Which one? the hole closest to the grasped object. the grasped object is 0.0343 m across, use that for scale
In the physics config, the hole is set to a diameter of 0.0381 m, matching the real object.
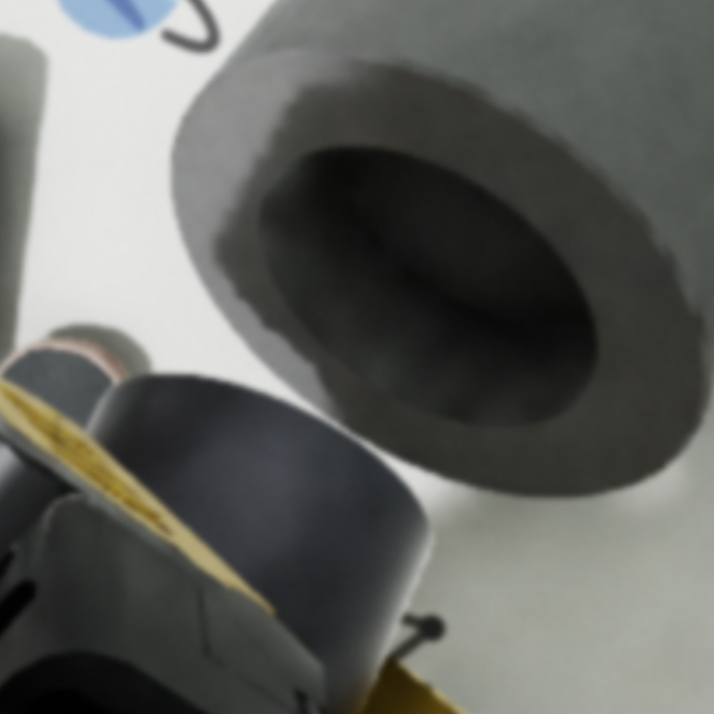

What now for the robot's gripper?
Tilt the grasped object's tail end 9° left and 5° closer to the camera, pivoting on its leading end. Shift the grasped object 2.4 mm right. Then guide it straight in.
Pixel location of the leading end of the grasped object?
[264, 477]
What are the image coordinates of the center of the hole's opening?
[422, 292]
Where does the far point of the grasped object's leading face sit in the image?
[222, 533]
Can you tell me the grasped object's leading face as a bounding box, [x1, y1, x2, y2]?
[102, 369, 434, 574]
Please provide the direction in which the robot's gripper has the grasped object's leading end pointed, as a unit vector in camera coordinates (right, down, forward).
[0.42, -0.81, 0.40]
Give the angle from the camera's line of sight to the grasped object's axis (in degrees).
65
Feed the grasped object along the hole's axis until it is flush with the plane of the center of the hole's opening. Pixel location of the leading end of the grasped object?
[403, 279]
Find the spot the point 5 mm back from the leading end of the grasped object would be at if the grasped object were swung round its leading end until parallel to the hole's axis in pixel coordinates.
[237, 514]
